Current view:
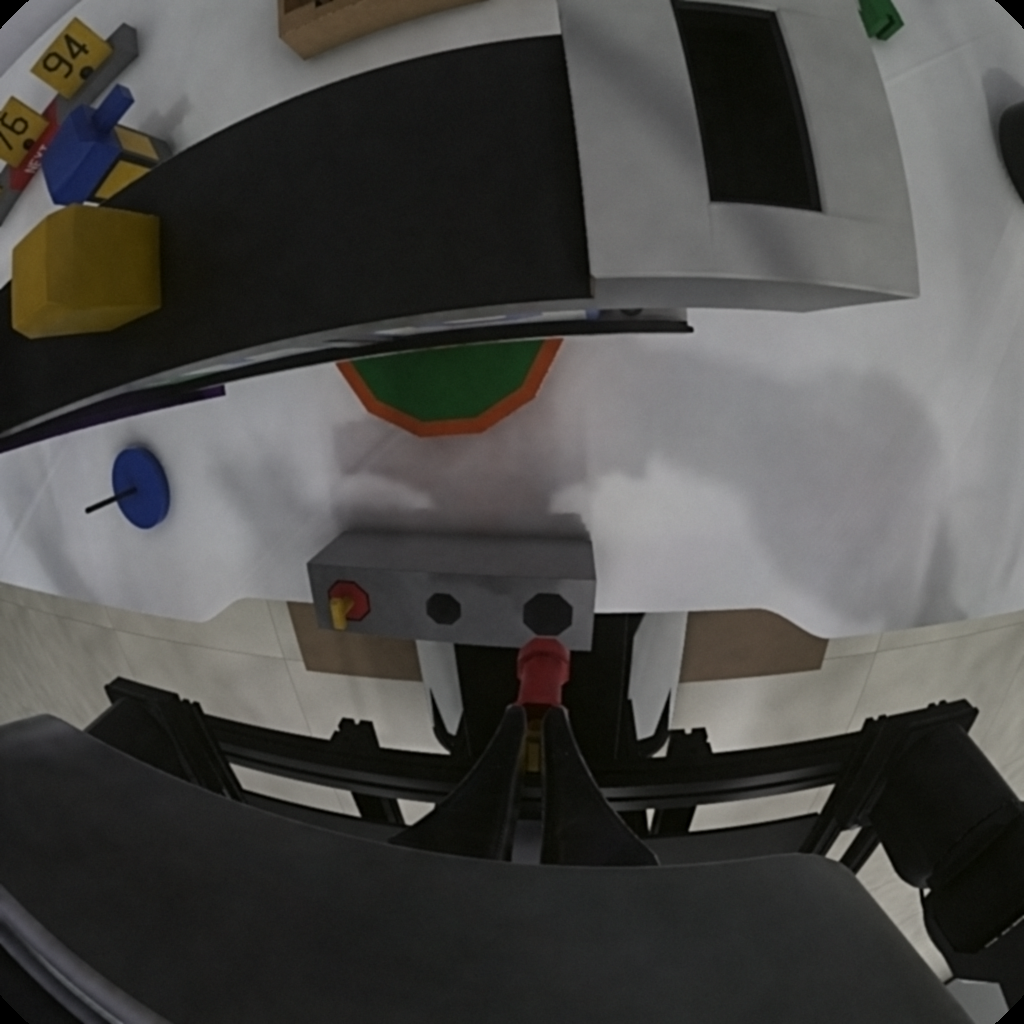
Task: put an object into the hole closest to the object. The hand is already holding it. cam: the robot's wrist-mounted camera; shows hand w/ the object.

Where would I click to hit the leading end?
(544, 657)
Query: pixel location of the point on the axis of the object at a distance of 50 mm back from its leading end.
(534, 746)
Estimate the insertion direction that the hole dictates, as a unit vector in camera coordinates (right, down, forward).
[0.11, -0.32, 0.94]
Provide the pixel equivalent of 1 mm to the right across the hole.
2.3
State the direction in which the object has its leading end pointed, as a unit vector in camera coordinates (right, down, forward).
[0.12, -0.29, 0.95]
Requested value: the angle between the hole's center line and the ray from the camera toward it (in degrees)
30.7°
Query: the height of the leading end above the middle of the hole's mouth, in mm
26.3 mm
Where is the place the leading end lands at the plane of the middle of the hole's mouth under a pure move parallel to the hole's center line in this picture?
(547, 622)
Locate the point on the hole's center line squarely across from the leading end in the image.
(544, 649)
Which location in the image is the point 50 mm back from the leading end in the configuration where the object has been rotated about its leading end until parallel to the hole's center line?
(535, 749)
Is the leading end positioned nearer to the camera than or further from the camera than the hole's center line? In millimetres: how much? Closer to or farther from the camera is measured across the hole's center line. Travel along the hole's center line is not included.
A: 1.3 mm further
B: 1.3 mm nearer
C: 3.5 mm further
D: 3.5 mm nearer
C
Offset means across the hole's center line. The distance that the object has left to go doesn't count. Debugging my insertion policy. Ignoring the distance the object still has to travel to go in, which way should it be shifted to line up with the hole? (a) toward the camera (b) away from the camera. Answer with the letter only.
a
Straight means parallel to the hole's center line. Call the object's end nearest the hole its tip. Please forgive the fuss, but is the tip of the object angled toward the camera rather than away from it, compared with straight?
No
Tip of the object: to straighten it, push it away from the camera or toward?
Toward
